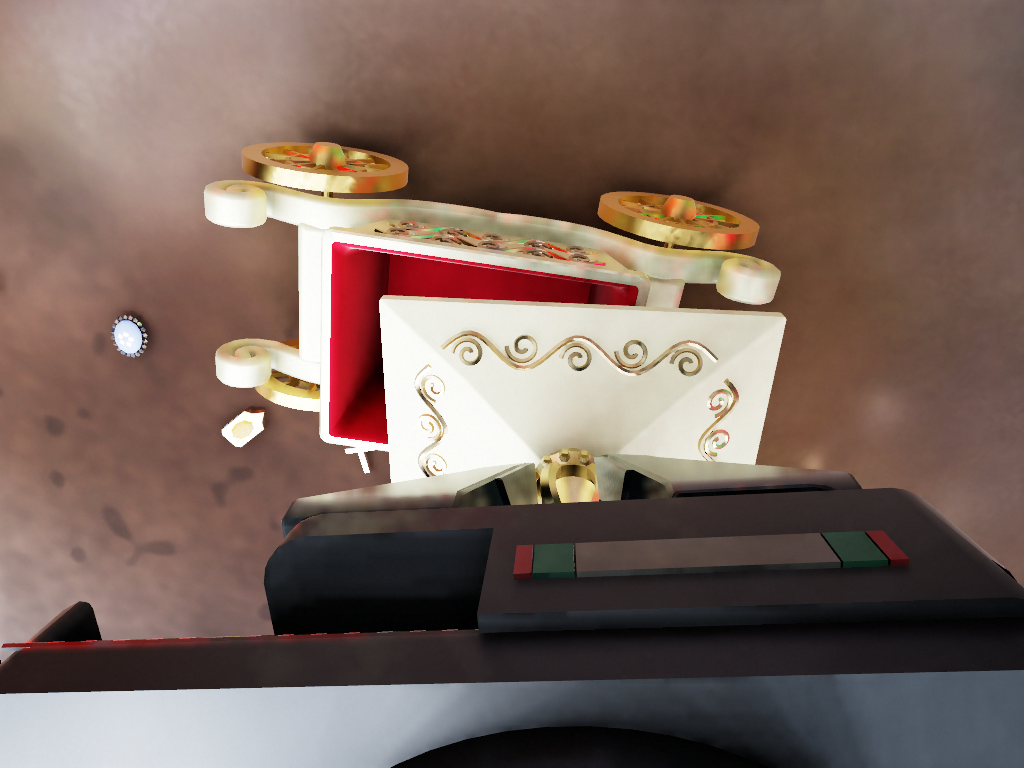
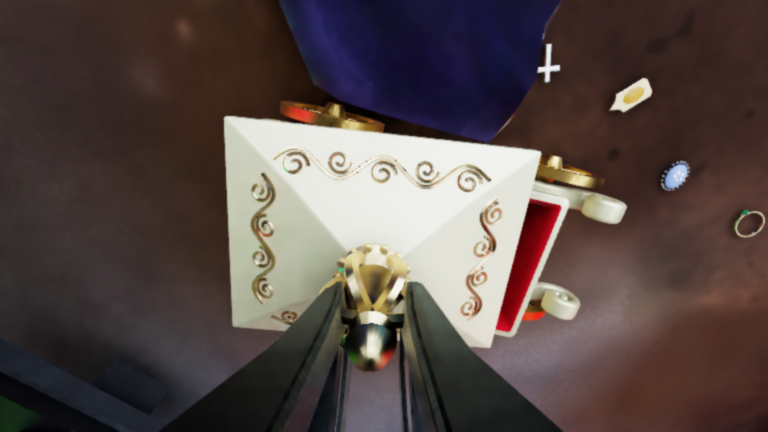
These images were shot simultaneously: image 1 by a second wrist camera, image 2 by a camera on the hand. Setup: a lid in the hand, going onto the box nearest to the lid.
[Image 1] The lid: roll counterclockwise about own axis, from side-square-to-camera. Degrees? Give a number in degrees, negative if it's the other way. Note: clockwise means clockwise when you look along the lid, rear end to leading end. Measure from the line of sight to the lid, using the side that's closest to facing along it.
-4.8
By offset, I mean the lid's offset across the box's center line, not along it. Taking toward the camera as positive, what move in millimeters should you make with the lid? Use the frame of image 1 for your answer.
9 mm
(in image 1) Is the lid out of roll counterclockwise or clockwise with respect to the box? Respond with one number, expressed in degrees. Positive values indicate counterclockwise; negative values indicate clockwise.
6.8
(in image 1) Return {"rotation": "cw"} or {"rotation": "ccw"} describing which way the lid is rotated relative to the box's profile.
{"rotation": "ccw"}
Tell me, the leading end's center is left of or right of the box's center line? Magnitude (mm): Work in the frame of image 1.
Right, 28 mm
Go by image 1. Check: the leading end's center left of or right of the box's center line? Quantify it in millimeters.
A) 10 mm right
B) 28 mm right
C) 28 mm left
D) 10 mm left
B
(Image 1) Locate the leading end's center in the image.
(570, 437)
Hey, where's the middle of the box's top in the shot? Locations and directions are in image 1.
(473, 366)
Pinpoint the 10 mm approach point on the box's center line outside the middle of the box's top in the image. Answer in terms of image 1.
(470, 381)
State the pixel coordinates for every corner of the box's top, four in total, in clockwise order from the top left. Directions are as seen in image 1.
(321, 226), (653, 277), (602, 484), (318, 442)
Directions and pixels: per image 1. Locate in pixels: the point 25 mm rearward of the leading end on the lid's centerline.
(571, 490)
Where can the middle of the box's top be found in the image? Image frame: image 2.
(439, 253)
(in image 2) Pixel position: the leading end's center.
(374, 243)
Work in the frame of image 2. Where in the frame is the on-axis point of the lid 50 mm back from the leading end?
(370, 338)
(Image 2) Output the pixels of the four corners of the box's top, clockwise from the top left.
(350, 148), (573, 200), (513, 339), (319, 301)
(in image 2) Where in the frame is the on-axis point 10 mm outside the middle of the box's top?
(443, 264)
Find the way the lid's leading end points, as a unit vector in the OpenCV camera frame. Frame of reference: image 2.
[-0.01, -0.34, 0.94]
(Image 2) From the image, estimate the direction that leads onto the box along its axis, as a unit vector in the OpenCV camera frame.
[0.00, -0.33, 0.95]
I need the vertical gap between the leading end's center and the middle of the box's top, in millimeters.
20 mm
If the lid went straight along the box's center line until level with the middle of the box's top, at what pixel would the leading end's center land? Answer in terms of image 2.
(375, 223)
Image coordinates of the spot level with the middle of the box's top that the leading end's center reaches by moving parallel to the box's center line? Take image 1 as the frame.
(568, 401)
